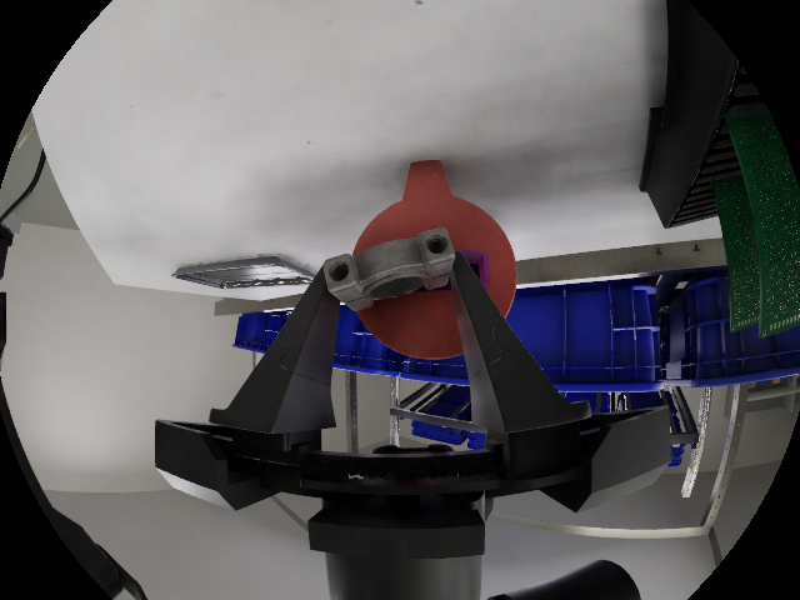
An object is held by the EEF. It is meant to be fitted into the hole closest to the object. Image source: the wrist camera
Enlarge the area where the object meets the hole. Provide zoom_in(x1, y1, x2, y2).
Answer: zoom_in(310, 140, 590, 420)
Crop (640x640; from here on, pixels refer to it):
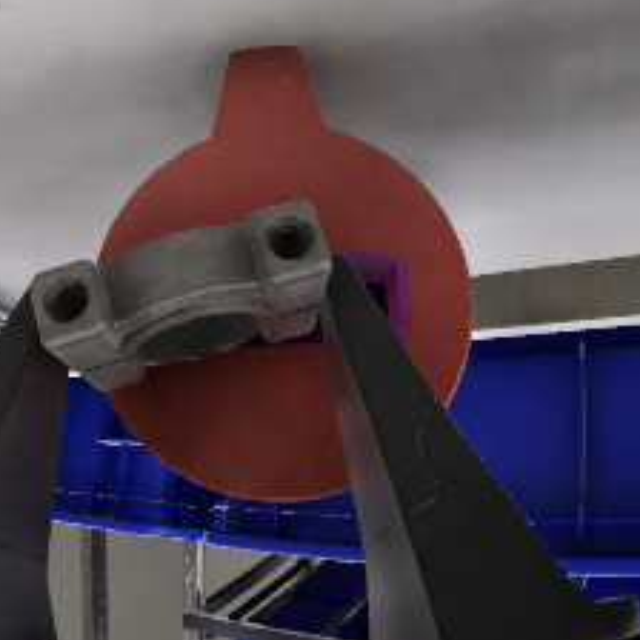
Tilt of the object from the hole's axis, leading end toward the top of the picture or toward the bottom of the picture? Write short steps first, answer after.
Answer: Leading end at [197, 334]
30 mm back along its center line: [182, 287]
If it were straight, that would be at [164, 305]
The difference has a component of 18.5 px toward the top of the picture
At about 5.75 px/mm, that's 18.5 / 5.75 = 3.2 mm
Its tail end leans asin(3.2 / 30) = 6° that way, so its leading end points toward the bottom of the picture
Answer: Down
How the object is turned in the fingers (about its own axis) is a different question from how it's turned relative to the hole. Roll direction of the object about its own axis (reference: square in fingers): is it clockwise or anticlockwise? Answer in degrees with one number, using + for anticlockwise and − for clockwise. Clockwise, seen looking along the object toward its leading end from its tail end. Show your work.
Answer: Across its leading end, its midline runs from [91, 364] to [304, 304]
Square in the fingers, that would run from [89, 341] to [309, 328]
So it's rolled about 13° anticlockwise
Answer: +13
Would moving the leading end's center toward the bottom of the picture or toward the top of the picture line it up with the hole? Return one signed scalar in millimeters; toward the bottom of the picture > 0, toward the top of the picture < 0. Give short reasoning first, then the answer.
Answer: Leading end at [197, 334], hole at [277, 301]
Gap along the axis ≈ 2.4 mm
Pushed straight in, it lands at [200, 336]
Its miss has a component of 33.1 px toward the bottom of the picture
Scale that way ≈ 4.55 px/mm
Offset = 33.1 / 4.55 = 7.3 mm
Answer: -7.3
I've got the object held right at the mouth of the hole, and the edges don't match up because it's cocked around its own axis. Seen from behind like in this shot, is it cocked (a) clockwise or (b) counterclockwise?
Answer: b
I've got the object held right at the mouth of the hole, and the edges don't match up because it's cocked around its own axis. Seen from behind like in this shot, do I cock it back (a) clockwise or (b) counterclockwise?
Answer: a
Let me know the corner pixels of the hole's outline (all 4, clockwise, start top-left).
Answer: [158, 266], [395, 254], [401, 339], [158, 349]
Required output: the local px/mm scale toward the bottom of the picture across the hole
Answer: 4.5
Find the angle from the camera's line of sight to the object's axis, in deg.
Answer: 16 deg
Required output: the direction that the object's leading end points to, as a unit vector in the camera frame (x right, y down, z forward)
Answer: [0.08, 0.22, 0.97]
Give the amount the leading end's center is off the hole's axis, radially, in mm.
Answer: 18.3 mm
